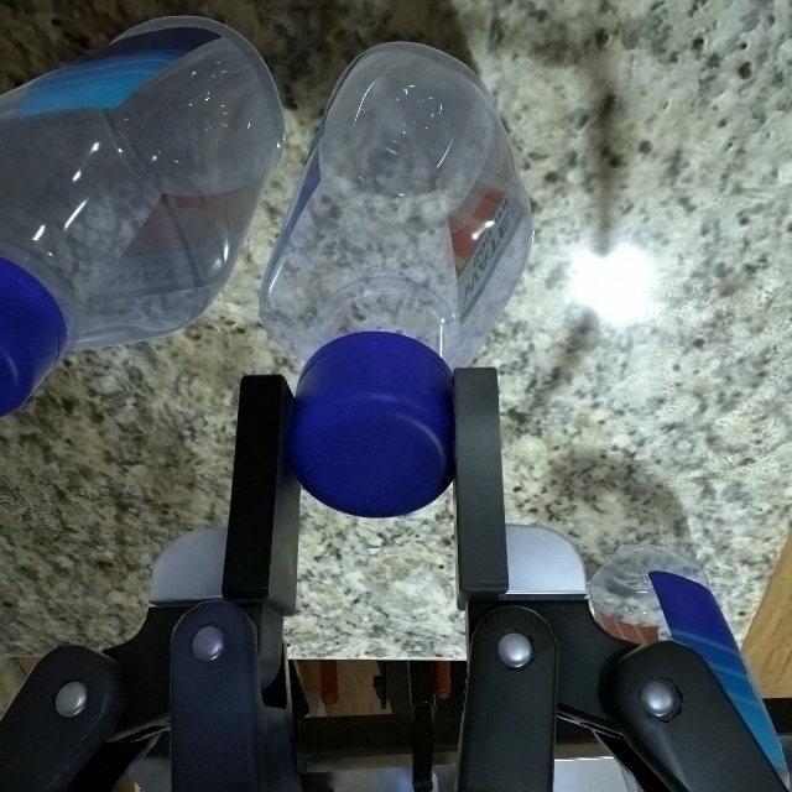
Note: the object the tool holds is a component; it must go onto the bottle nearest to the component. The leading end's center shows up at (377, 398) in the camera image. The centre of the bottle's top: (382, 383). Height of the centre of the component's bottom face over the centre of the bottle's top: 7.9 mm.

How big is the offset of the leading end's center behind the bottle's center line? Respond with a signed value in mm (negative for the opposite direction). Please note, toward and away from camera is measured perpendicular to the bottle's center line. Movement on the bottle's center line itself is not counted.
-2.2
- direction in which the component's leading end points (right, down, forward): [0.03, -0.62, 0.79]
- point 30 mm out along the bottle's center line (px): (371, 490)
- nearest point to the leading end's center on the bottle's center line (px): (379, 408)
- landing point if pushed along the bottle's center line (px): (380, 374)
